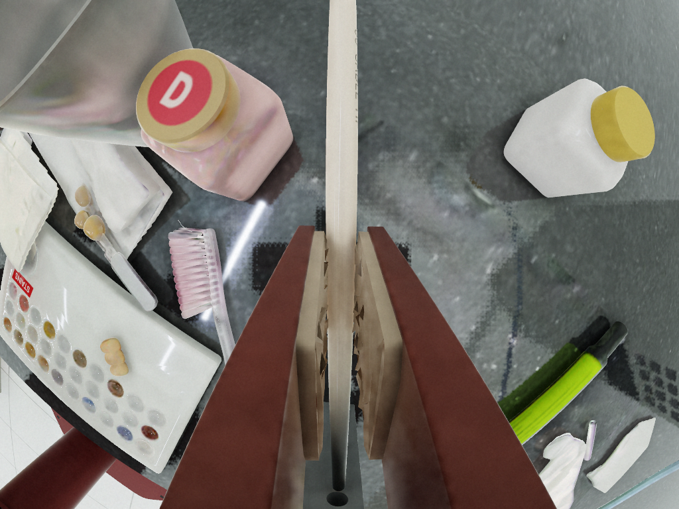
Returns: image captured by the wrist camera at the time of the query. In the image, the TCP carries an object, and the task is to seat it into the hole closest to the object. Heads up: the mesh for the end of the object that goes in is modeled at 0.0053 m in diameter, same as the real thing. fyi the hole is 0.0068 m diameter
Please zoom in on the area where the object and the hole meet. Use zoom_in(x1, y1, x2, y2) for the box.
zoom_in(290, 379, 420, 509)
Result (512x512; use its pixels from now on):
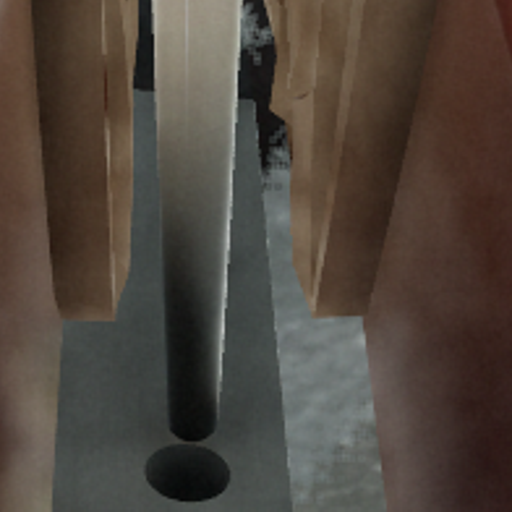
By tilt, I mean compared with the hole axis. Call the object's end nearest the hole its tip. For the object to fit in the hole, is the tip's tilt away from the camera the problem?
Yes
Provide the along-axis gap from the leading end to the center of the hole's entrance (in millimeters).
0 mm
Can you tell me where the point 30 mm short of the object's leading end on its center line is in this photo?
(195, 186)
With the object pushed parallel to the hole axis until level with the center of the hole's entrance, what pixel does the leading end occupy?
(192, 434)
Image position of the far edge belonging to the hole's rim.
(192, 444)
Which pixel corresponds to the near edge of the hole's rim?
(183, 501)
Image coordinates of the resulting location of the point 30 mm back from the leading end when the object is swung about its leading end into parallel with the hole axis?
(234, 149)
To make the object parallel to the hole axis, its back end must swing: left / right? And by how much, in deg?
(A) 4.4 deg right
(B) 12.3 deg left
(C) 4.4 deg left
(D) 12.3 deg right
A
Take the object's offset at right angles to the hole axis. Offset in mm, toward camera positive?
-5 mm
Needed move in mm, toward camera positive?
5 mm
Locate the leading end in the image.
(192, 432)
